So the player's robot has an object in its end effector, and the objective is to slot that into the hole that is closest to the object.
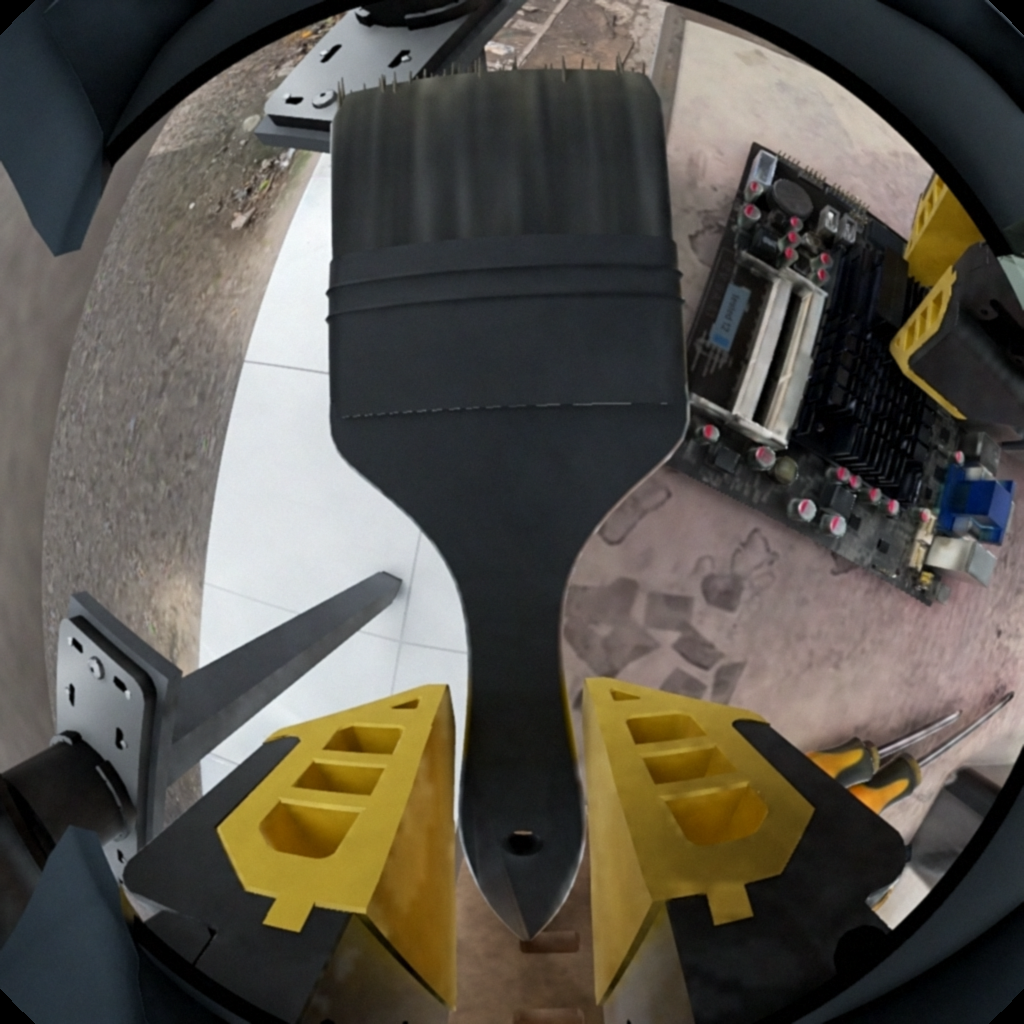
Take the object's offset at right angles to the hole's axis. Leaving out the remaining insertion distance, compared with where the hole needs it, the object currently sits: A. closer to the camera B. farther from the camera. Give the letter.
A
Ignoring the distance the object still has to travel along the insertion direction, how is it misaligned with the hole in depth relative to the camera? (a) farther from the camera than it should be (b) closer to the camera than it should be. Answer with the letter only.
b
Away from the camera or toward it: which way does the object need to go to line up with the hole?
away
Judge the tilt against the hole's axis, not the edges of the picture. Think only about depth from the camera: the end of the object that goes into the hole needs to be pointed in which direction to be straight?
Toward the camera
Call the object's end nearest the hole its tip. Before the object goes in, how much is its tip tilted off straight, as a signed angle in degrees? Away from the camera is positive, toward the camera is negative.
+7°
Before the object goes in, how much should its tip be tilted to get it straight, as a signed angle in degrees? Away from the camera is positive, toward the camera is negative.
-7°
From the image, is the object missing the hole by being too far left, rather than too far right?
Yes
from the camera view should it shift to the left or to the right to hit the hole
to the right
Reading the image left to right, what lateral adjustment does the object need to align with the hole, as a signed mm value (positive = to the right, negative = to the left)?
+7 mm
